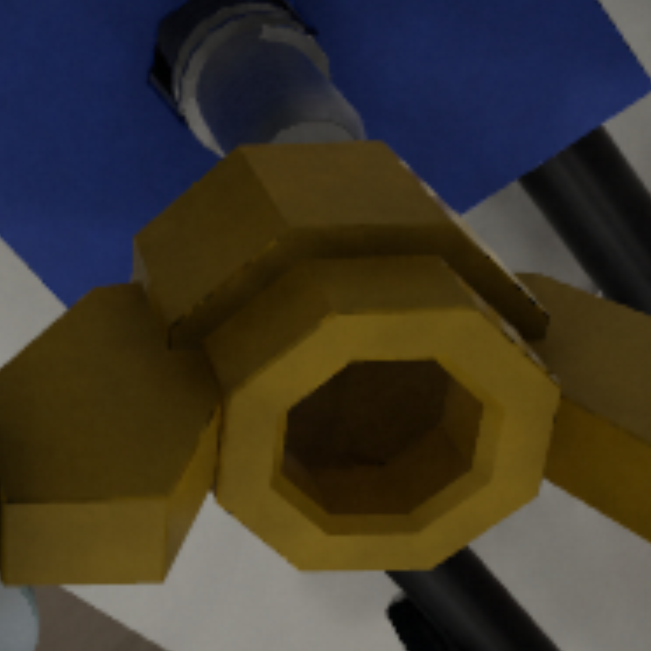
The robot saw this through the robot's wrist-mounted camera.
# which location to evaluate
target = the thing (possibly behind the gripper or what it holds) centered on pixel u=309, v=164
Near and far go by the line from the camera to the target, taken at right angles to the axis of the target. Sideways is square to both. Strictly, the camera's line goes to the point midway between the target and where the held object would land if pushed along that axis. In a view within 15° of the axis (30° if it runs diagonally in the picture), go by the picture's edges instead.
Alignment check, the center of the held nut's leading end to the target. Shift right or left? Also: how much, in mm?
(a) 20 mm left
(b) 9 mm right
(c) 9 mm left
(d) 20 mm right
b
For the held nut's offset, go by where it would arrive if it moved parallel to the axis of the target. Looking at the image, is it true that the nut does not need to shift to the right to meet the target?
No
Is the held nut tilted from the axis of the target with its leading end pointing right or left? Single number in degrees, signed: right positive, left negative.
0
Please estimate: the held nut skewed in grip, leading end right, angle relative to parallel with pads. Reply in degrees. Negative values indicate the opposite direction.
-1
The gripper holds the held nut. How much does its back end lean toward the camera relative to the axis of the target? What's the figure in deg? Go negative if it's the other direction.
1
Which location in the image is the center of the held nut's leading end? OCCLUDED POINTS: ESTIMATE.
x=291, y=286
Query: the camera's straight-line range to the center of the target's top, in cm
16.4 cm
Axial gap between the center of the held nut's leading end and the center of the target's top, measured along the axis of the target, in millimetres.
23 mm
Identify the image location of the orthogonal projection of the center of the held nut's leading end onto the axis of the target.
x=379, y=258
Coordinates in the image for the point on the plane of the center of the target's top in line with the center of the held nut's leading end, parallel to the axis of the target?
x=234, y=189
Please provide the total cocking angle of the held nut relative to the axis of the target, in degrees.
1 degree
